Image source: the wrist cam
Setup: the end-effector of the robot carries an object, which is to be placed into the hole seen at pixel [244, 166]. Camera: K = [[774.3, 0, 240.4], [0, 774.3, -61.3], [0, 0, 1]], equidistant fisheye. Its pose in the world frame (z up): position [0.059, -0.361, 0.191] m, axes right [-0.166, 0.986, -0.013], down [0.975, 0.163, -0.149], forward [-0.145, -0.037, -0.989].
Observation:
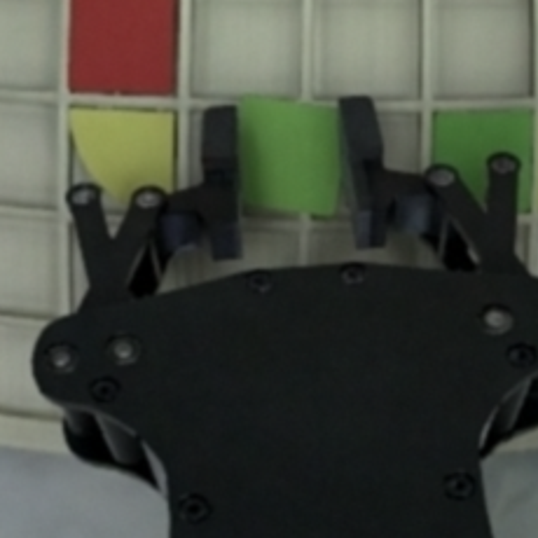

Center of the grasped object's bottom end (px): (287, 154)
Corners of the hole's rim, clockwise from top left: (189, 109), (301, 111), (299, 221), (187, 218)
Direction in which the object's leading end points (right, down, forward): [0.03, 0.16, 0.99]
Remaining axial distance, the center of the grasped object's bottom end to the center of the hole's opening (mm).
Can't tell exactly when looking along the axis: probably 0 to 10 mm. A look from the side would settle it.
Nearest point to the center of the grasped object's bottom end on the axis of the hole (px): (244, 166)
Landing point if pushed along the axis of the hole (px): (287, 154)
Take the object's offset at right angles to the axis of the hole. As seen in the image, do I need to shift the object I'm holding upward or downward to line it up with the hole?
downward
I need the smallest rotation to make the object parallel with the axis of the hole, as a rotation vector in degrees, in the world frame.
[-1, 1, 0]
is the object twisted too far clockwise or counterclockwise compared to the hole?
clockwise
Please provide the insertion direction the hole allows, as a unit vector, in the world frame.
[0.00, 0.00, -1.00]
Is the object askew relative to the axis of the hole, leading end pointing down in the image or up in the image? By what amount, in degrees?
Unclear from this view: somewhere between 5° up and 31° down. I'd look again from closer, or from another side.
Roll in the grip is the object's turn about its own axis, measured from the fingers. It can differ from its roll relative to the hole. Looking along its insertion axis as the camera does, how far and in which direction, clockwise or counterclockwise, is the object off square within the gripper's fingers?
It's 13° clockwise off square in the fingers.
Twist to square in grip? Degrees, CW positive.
-13°
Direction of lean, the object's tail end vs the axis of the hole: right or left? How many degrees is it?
Hard to tell from this view: probably between 28° left and 8° right. I'd look again from closer, or from another side.
